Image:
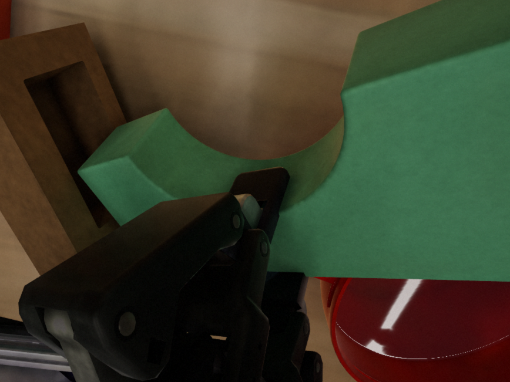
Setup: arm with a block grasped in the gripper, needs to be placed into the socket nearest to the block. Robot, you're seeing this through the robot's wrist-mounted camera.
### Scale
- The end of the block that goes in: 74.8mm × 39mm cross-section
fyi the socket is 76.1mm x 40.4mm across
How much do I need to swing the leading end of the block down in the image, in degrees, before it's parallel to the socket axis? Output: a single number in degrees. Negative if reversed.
-1
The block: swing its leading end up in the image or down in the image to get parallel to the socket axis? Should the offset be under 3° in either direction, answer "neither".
neither
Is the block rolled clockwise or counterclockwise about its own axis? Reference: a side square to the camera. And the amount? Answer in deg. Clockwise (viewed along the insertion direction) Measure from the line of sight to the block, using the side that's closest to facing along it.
Counterclockwise, 36°
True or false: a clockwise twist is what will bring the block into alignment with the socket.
True
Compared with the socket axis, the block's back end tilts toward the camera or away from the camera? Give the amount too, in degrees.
Toward, 4°
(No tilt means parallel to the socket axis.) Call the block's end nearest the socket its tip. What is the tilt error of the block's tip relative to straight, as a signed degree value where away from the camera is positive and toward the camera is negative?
+4°
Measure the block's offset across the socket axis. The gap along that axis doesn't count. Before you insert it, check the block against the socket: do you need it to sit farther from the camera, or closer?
Closer
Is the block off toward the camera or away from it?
away
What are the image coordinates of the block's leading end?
[137, 202]
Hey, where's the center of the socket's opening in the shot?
[91, 144]
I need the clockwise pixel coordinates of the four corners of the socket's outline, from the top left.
[22, 80], [83, 60], [141, 192], [99, 229]
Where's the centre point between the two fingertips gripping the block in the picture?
[277, 205]
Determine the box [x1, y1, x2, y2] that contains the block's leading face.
[74, 126, 183, 272]
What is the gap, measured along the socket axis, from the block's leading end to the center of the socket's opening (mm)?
4.8 mm
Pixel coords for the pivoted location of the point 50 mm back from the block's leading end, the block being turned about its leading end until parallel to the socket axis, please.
[217, 191]
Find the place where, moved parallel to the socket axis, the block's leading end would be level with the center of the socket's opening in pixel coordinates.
[130, 203]
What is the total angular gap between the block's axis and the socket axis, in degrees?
4°
